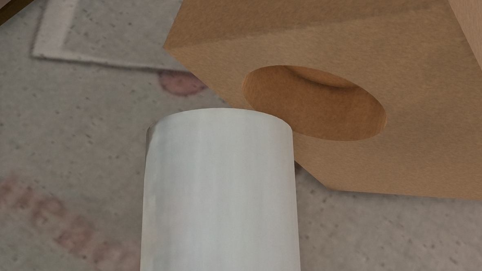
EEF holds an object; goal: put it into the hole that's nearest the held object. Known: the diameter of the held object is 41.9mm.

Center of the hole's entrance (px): (312, 107)
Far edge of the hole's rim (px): (299, 133)
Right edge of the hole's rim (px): (382, 129)
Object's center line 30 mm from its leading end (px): (221, 240)
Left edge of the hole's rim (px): (241, 84)
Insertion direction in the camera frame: [0.29, -0.88, 0.38]
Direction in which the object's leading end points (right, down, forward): [-0.04, -0.93, 0.36]
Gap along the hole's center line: 17.5 mm
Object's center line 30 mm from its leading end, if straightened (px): (184, 234)
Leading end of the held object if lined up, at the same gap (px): (296, 159)
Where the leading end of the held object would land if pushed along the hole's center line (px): (238, 84)
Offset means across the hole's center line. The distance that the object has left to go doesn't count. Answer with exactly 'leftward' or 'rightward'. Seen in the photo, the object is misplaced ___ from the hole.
leftward
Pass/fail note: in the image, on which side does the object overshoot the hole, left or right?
Left
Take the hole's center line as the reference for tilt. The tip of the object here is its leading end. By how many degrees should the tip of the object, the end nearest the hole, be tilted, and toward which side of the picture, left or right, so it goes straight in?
19° to the right
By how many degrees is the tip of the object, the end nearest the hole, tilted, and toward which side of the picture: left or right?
19° to the left
